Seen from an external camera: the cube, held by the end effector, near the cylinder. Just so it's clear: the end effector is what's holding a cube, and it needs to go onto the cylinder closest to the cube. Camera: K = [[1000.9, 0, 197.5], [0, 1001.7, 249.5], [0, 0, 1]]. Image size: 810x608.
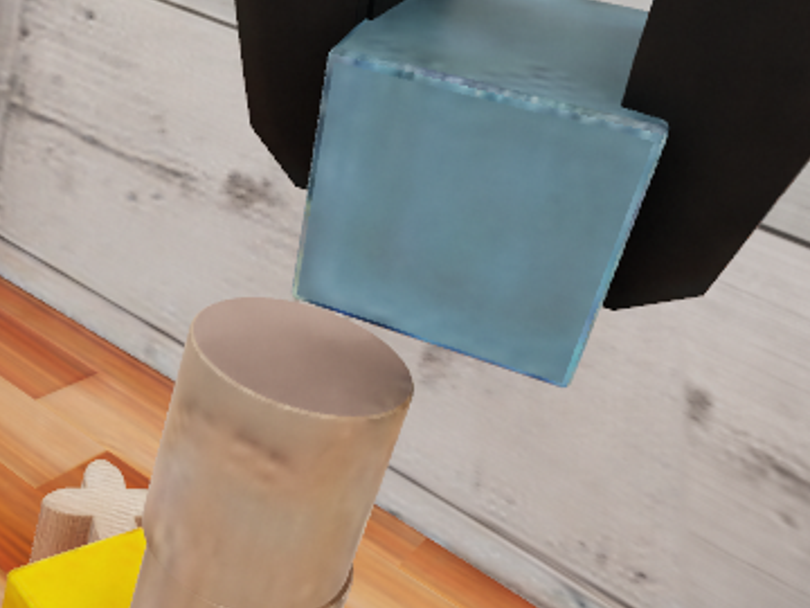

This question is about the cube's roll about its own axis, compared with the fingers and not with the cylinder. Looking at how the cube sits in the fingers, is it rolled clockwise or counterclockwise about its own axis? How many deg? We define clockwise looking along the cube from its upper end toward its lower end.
8 deg counterclockwise

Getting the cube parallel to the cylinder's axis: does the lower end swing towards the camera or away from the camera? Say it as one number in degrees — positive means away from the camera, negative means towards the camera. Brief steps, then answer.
If it were straight, the cube would be seen about 70° from end-on
It's seen about 57° from end-on
Its upper end leans 70 - 57 = 13° towards the camera, so its lower end points away from the camera
Answer: -13

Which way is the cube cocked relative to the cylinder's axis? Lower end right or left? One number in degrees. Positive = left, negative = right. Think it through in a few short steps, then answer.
Lower end at x=458, y=271
20 mm back along its center line: x=500, y=110
If it were straight, that would be at x=520, y=101
The difference has a component of 17.8 px left
At about 10.03 px/mm, that's 17.8 / 10.03 = 1.8 mm
Its upper end leans asin(1.8 / 20) = 5° that way, so its lower end points right
Answer: -5

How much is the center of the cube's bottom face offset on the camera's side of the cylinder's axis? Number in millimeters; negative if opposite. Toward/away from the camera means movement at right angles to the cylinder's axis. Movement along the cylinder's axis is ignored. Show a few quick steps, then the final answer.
Lower end at x=458, y=271, cylinder at x=302, y=350
Gap along the axis ≈ 18.0 mm
Pushed straight on, it lands at x=409, y=405
Its miss has a component of 16.9 px towards the camera
Scale that way ≈ 3.73 px/mm
Offset = 16.9 / 3.73 = 4.5 mm
Answer: 4.5

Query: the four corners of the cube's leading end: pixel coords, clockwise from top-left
x=376, y=178, x=609, y=246, x=567, y=396, x=288, y=300

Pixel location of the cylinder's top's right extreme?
x=416, y=390

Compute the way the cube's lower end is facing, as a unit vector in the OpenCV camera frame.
[-0.07, 0.82, 0.56]

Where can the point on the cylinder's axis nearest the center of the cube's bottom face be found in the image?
x=342, y=220

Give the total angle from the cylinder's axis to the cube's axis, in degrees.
14
